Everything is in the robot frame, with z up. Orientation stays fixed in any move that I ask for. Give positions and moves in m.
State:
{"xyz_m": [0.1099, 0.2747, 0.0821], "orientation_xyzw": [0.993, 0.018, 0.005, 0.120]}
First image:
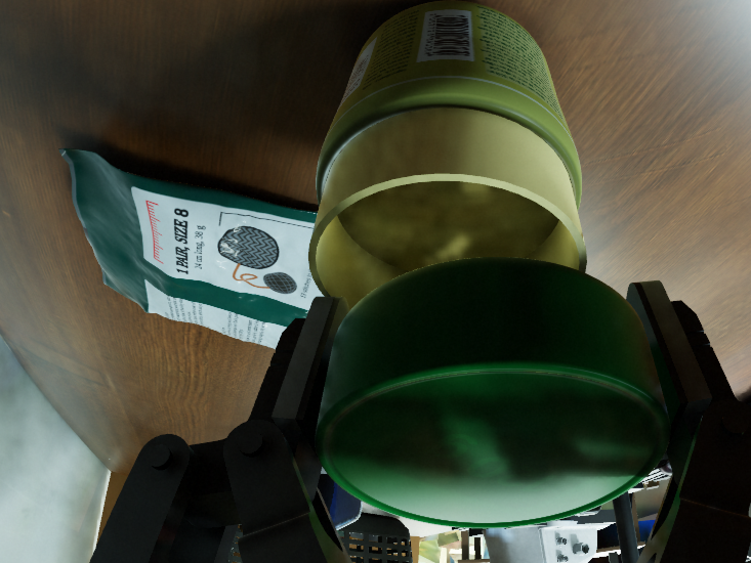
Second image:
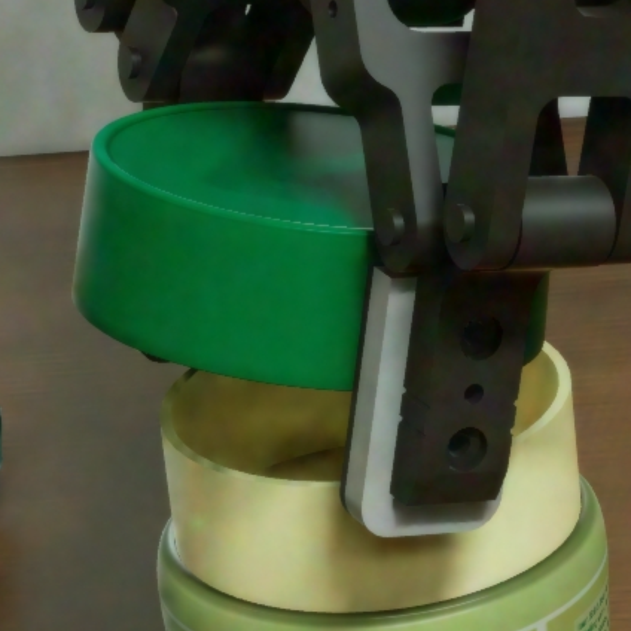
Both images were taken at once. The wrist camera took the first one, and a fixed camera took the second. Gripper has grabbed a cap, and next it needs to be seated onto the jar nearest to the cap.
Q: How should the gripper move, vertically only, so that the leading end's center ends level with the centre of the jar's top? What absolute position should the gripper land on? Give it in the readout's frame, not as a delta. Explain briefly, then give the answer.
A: Now at [0.1099, 0.2747, 0.0821]
Move by [0.0000, 0.0000, -0.0195]
x: 0.1099 + 0.0000 = 0.1099
y: 0.2747 + 0.0000 = 0.2747
z: 0.0821 - 0.0195 = 0.0626
Answer: [0.1099, 0.2747, 0.0626]

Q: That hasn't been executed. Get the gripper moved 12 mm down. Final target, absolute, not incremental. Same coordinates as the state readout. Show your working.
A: Now at [0.1099, 0.2747, 0.0821]
Move by [0.0000, 0.0000, -0.0120]
x: 0.1099 + 0.0000 = 0.1099
y: 0.2747 + 0.0000 = 0.2747
z: 0.0821 - 0.0120 = 0.0701
Answer: [0.1099, 0.2747, 0.0701]
